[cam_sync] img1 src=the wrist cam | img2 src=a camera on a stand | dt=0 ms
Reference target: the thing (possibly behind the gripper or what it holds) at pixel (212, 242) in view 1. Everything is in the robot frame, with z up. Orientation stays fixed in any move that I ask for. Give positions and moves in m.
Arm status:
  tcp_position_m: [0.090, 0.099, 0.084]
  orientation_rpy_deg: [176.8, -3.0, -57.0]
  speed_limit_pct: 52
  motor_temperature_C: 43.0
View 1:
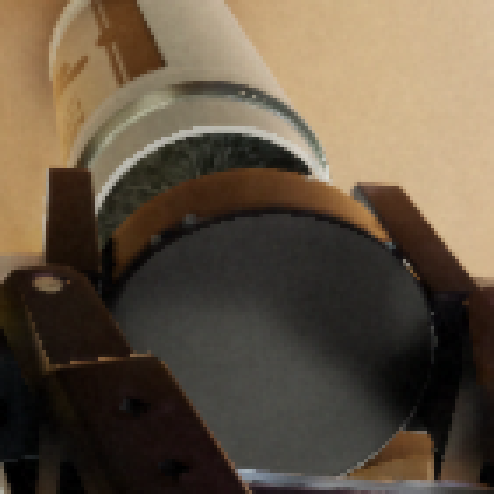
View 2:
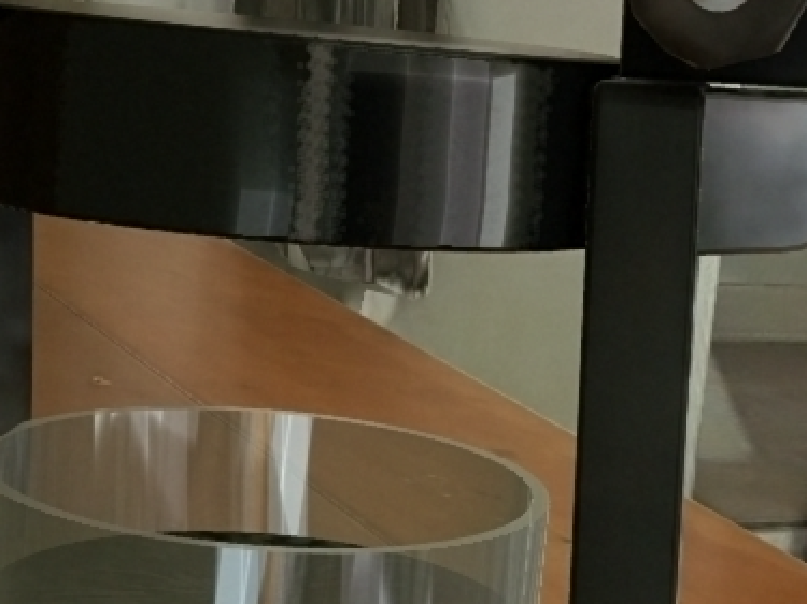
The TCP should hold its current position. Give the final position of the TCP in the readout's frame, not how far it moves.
[0.090, 0.099, 0.084]

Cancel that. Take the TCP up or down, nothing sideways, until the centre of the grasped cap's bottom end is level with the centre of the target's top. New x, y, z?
[0.090, 0.099, 0.065]
